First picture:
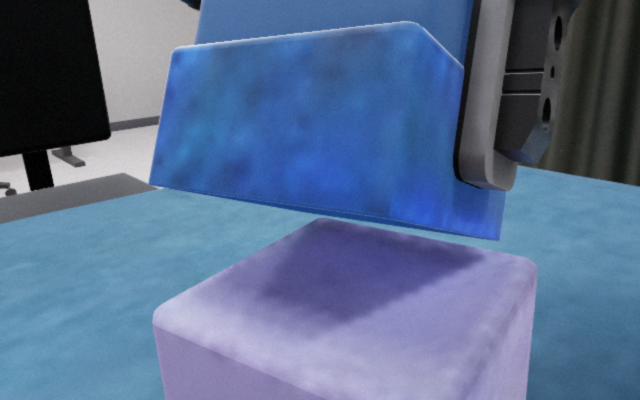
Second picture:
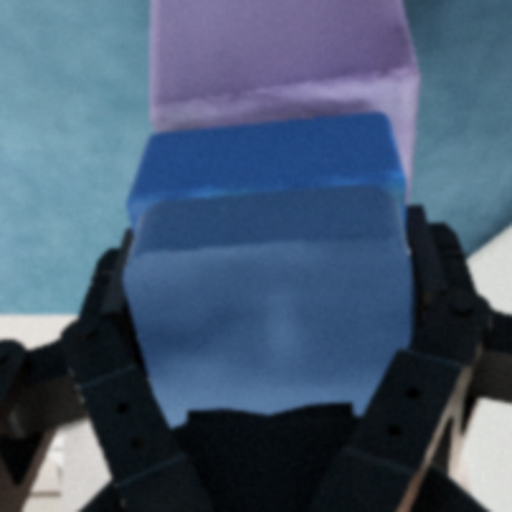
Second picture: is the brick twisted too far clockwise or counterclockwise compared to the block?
clockwise

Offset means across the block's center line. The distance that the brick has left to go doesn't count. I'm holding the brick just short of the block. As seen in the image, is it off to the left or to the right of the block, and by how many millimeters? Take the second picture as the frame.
To the left, 6.5 mm

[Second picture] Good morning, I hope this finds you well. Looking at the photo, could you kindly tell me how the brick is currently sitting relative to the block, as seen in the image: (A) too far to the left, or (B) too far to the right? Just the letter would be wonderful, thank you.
A

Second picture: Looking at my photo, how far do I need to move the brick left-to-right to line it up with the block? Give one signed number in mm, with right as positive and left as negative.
+6.5 mm

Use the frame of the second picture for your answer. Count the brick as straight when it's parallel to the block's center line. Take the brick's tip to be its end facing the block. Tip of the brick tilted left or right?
Right

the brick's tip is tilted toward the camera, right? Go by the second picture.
no
